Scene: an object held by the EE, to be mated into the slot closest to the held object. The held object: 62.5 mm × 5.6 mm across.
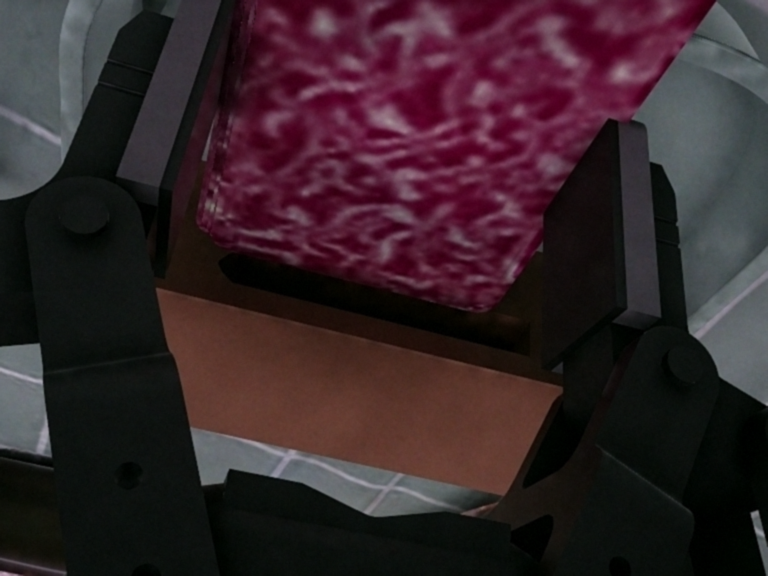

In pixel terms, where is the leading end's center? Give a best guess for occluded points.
(349,271)

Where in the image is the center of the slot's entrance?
(380,300)

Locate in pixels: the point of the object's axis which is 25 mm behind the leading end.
(385,186)

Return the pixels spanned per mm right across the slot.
4.8

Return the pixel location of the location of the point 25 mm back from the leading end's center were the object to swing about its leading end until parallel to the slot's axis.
(384,175)

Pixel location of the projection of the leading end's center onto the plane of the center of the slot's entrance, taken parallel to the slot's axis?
(343,288)

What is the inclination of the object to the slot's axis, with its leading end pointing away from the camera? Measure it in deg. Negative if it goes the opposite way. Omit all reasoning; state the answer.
6

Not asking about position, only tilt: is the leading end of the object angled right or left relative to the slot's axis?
Left

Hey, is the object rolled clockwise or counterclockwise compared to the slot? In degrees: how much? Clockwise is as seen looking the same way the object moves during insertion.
Counterclockwise, 2°

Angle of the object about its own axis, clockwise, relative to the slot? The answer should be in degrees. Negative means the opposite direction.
-2

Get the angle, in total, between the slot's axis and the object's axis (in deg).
7°
